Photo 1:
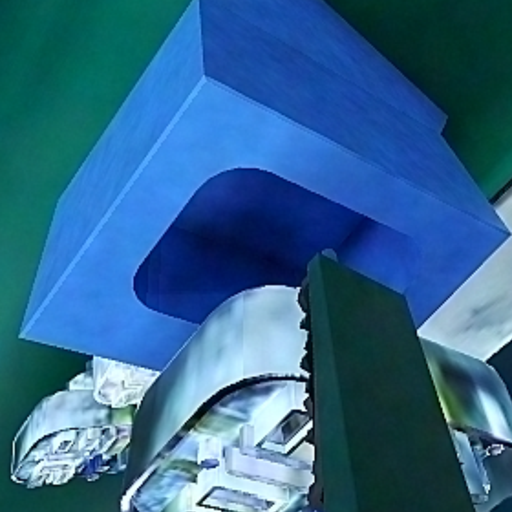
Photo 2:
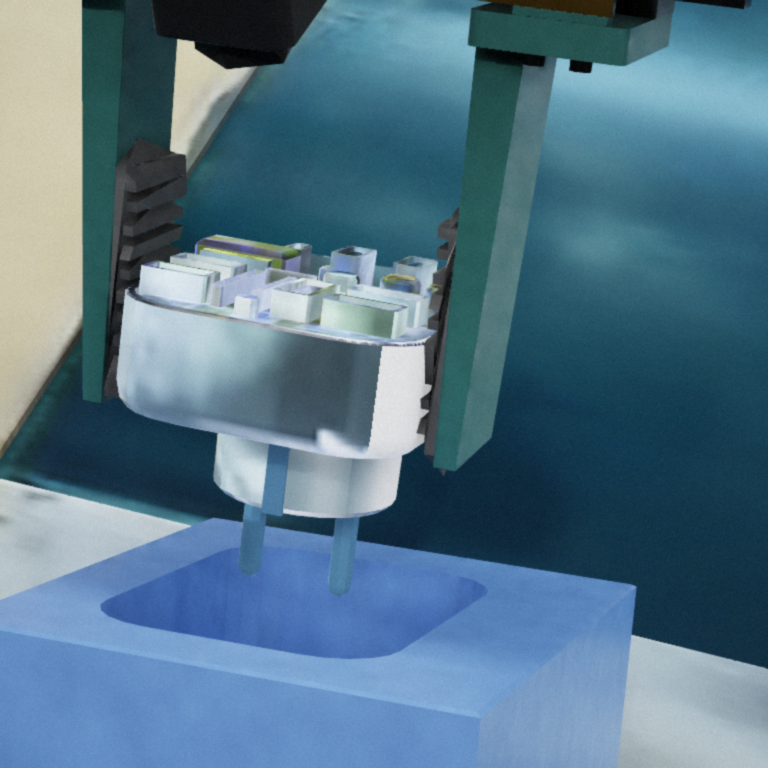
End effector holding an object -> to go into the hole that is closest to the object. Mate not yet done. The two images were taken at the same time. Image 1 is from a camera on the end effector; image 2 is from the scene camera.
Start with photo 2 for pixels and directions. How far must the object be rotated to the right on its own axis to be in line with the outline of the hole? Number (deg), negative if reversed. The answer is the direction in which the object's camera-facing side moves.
-2
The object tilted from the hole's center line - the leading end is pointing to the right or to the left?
left
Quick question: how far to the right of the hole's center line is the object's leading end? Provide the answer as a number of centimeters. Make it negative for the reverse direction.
-0.23
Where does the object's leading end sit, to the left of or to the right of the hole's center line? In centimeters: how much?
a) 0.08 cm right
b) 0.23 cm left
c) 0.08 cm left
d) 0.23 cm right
b
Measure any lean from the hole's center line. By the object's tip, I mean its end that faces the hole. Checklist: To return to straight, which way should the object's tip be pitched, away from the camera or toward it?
The tip should be pitched 5° toward the camera.
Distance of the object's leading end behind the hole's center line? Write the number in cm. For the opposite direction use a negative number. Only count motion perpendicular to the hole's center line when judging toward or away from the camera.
0.62
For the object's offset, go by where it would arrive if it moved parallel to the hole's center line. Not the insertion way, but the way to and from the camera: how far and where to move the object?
6.2 mm closer to the camera
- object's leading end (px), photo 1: [309, 271]
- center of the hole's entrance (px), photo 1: [287, 273]
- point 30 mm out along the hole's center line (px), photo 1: [306, 364]
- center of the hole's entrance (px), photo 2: [303, 597]
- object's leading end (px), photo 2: [292, 584]
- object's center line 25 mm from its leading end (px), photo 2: [307, 463]
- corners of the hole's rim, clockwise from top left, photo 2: [73, 613], [246, 540], [504, 582], [375, 667]
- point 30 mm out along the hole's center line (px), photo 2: [316, 445]
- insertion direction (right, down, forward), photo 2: [-0.09, 0.99, 0.13]
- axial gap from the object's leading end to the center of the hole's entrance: 0.09 cm
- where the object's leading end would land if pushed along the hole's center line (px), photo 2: [292, 588]
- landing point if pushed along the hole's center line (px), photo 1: [308, 269]
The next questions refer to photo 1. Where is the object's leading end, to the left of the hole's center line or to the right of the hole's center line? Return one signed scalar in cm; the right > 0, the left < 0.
0.66
